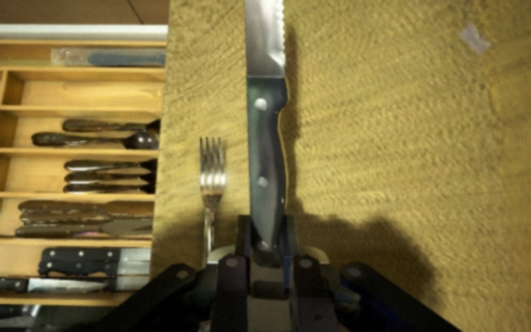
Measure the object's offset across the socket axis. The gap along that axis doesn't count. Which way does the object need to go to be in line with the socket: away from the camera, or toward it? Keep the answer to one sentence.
It needs to go away from the camera.
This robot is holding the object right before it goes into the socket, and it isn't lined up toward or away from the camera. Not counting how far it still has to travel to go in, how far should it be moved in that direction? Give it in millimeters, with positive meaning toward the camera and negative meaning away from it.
-6.9 mm
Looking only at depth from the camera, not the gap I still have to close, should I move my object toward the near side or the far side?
Toward the far side.
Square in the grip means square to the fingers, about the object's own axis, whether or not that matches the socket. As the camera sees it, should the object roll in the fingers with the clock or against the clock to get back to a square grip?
against the clock
